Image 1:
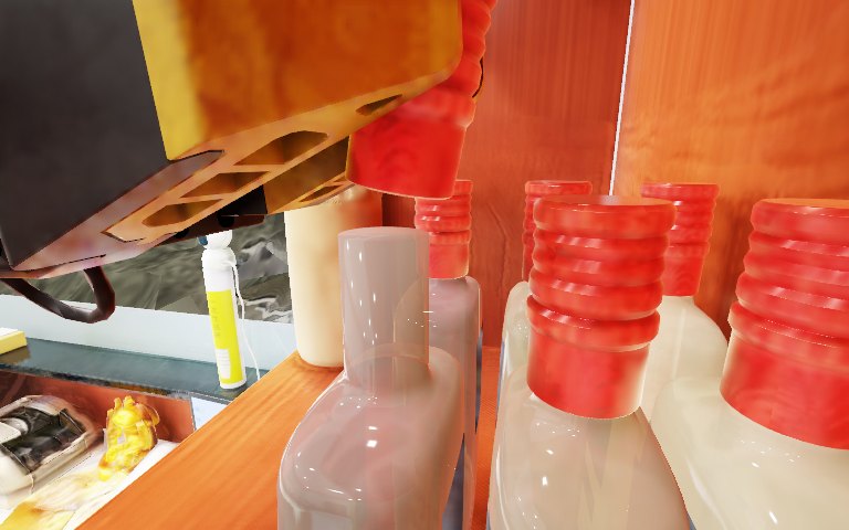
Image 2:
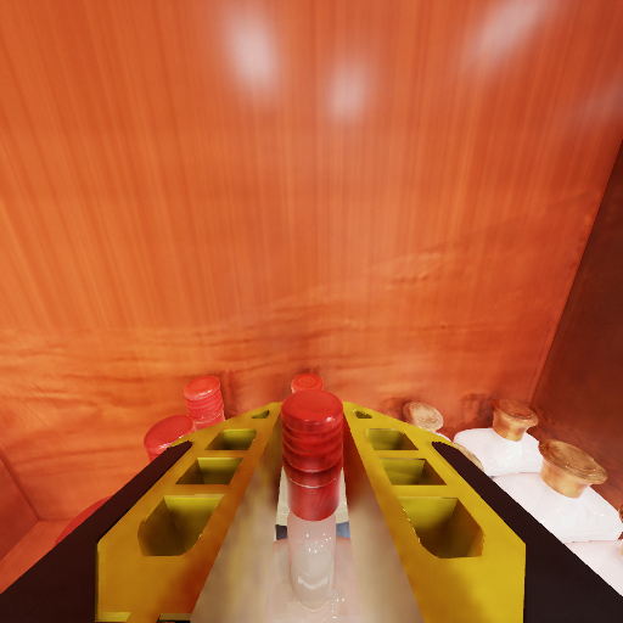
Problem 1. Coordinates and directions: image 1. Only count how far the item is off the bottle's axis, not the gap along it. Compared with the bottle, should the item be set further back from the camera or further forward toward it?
Further back

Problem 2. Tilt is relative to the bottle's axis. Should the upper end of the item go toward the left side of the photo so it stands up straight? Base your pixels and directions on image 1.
Yes

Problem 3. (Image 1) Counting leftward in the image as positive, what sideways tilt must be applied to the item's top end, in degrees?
10.1°

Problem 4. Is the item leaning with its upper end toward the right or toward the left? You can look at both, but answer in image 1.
Its upper end is leaning toward the right.

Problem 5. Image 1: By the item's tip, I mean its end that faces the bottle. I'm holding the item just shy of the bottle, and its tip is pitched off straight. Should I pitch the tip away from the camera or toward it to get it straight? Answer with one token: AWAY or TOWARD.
TOWARD

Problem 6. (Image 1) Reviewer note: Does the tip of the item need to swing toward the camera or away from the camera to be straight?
The tip needs to swing 4.2° toward the camera.

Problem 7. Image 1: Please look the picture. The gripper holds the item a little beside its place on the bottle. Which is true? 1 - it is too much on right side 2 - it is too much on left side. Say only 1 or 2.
1

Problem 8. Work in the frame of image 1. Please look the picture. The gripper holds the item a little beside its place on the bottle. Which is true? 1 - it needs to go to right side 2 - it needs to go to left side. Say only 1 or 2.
2

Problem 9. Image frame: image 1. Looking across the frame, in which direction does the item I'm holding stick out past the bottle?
To the right.
